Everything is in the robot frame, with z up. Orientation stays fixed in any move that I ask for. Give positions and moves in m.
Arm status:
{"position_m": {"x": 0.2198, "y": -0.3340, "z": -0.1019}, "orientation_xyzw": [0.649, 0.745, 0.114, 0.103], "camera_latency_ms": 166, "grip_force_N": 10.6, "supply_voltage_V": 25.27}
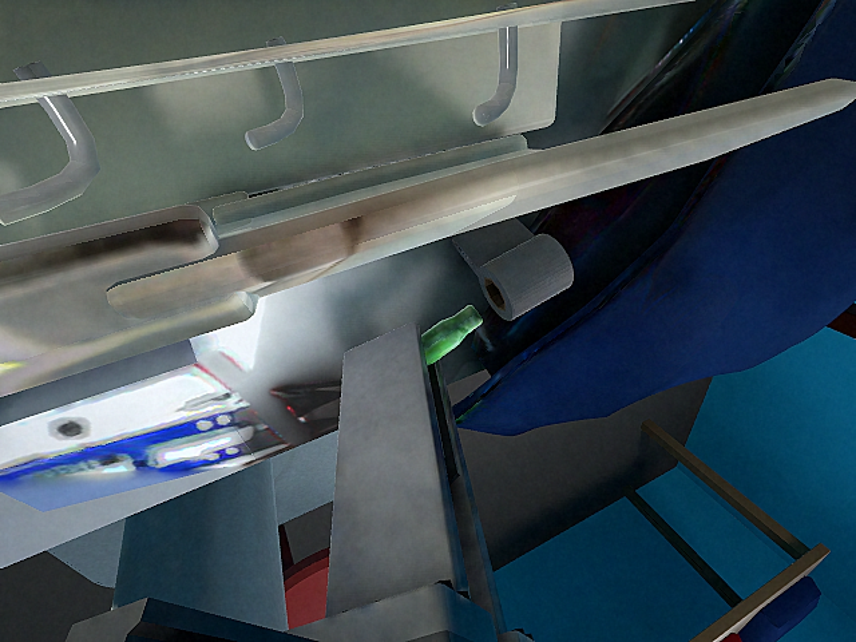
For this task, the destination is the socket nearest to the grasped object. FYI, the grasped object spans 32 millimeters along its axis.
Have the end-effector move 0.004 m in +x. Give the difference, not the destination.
{"x": 0.0040, "y": 0.0000, "z": 0.0000}
